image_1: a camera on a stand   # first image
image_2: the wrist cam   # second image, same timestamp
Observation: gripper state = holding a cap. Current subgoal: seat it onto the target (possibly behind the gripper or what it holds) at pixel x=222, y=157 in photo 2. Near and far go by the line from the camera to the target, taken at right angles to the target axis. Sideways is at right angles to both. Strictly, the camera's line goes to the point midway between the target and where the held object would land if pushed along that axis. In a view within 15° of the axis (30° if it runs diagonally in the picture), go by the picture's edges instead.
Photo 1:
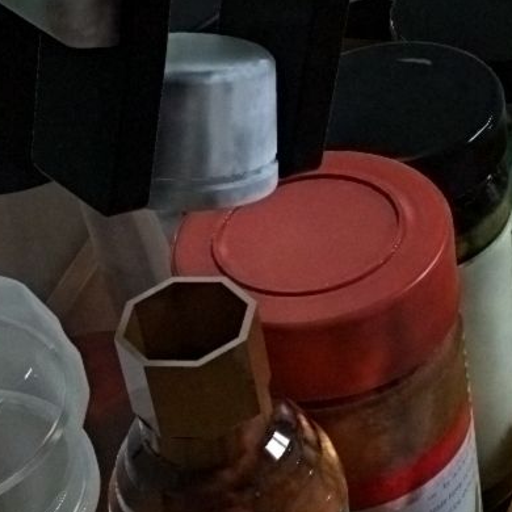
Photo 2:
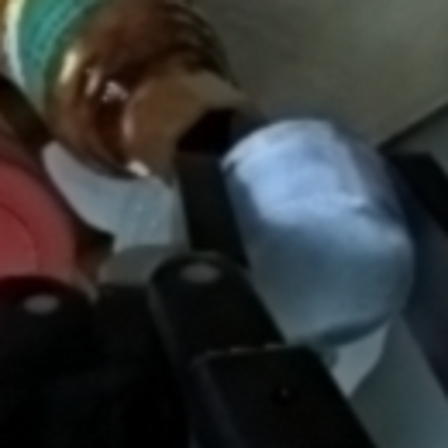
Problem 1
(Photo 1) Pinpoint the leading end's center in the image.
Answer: [181, 182]
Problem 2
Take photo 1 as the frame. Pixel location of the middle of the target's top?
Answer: [185, 320]
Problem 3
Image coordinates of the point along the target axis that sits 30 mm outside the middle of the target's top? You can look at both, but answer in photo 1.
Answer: [152, 174]
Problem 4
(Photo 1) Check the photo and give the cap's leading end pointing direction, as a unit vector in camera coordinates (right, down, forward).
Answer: [0.01, 0.90, 0.44]
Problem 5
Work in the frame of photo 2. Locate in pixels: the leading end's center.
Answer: [298, 199]
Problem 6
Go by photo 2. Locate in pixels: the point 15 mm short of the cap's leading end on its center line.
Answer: [316, 256]
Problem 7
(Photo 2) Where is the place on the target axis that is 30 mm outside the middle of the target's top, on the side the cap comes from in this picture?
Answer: [306, 226]
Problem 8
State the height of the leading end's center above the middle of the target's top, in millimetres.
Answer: 30
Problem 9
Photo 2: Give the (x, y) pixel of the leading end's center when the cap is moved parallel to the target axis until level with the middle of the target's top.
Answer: [215, 133]
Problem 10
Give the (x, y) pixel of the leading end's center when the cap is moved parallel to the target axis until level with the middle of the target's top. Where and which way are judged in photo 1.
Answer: [212, 328]
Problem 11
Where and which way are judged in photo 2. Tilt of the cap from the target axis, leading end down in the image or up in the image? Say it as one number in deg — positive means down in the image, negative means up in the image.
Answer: -19.4
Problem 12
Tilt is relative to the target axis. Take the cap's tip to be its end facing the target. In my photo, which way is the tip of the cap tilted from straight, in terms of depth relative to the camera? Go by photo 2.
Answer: Away from the camera
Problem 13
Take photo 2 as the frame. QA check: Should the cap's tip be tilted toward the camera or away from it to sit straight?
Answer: The tip should be tilted 9.4° toward the camera.
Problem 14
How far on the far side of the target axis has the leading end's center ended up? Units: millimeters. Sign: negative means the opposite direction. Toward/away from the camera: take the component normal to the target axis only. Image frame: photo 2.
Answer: -5
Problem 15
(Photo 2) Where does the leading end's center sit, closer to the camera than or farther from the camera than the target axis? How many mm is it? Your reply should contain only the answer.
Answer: 5 mm closer
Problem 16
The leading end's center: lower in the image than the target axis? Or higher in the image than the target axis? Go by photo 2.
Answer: Higher
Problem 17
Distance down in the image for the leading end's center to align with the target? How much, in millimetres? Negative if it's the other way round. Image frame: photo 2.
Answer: 3
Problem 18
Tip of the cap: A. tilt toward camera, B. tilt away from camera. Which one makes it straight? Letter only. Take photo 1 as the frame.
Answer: B
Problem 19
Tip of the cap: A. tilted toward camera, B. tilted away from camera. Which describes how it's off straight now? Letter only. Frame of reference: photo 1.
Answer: A
